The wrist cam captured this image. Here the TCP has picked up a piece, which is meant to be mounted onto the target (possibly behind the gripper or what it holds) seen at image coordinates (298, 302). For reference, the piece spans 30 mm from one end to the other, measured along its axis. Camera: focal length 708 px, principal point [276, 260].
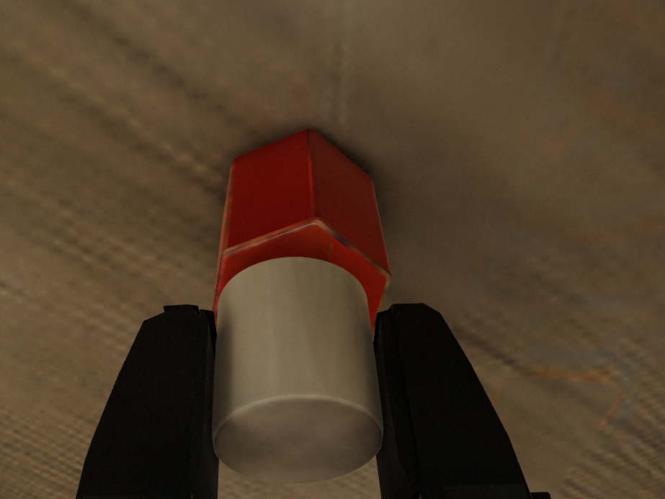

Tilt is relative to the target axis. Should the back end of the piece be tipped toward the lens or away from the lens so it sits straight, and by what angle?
Toward the lens, 10°

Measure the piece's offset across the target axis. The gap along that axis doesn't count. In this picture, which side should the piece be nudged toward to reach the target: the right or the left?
It should be nudged toward the right.

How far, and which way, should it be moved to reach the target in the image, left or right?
1 mm right

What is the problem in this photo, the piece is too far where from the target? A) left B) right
A

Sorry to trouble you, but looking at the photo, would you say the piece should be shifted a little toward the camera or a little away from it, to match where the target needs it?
away
